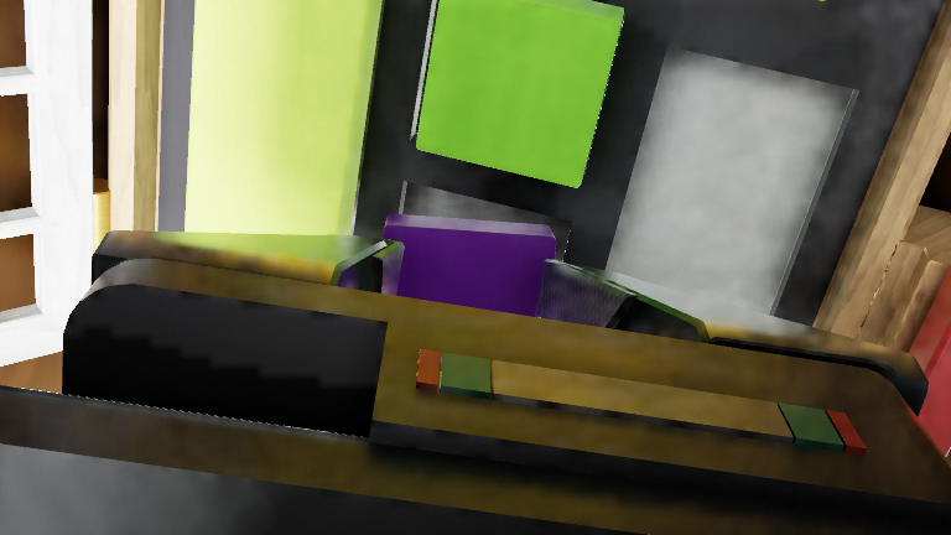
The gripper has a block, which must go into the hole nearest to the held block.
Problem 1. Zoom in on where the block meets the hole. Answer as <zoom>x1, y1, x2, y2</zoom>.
<zoom>340, 140, 700, 500</zoom>
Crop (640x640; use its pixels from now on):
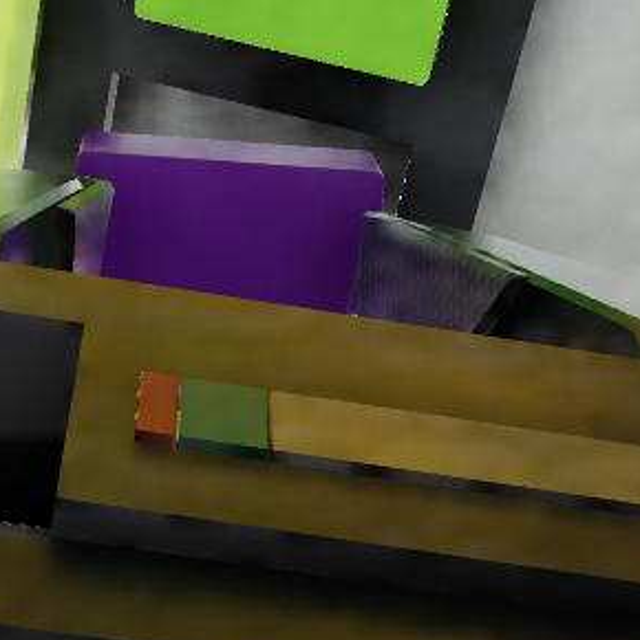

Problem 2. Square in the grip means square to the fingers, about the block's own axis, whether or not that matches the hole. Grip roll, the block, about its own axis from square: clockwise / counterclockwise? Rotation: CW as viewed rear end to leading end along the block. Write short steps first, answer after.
Across its leading end, its midline runs from (74, 269) to (360, 289)
Square in the fingers, that would run from (76, 257) to (358, 301)
So it's rolled about 5° counterclockwise
Answer: Counterclockwise

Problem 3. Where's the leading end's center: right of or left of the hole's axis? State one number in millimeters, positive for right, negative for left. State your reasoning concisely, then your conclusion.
Leading end at (218, 279), hole at (235, 239)
Gap along the axis ≈ 8.8 mm
Pushed straight in, it lands at (234, 235)
Its miss has a component of 1.8 px left
Scale that way ≈ 10.09 px/mm
Offset = 1.8 / 10.09 = 0.2 mm
Answer: -0.2

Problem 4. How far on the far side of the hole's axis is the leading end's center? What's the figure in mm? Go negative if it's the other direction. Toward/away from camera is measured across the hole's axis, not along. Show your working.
Leading end at (218, 279), hole at (235, 239)
Gap along the axis ≈ 8.8 mm
Pushed straight in, it lands at (234, 235)
Its miss has a component of 3.5 px toward the camera
Scale that way ≈ 8.67 px/mm
Offset = 3.5 / 8.67 = 0.4 mm
Answer: -0.4

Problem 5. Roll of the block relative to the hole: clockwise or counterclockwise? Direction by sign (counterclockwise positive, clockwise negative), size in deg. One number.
7

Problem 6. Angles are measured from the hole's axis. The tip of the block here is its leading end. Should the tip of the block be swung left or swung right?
It should be swung right.

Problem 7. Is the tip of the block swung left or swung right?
It's swung left.

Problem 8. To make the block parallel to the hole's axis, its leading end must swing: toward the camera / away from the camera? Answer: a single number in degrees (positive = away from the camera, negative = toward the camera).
-18
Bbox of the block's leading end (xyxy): [66, 128, 374, 423]
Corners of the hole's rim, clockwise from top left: (111, 71), (415, 144), (351, 397), (70, 326)
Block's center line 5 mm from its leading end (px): (219, 293)
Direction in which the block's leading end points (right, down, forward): [-0.03, -0.23, 0.97]
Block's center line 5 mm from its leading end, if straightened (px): (208, 306)
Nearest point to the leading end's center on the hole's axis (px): (218, 283)
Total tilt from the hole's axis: 19 degrees
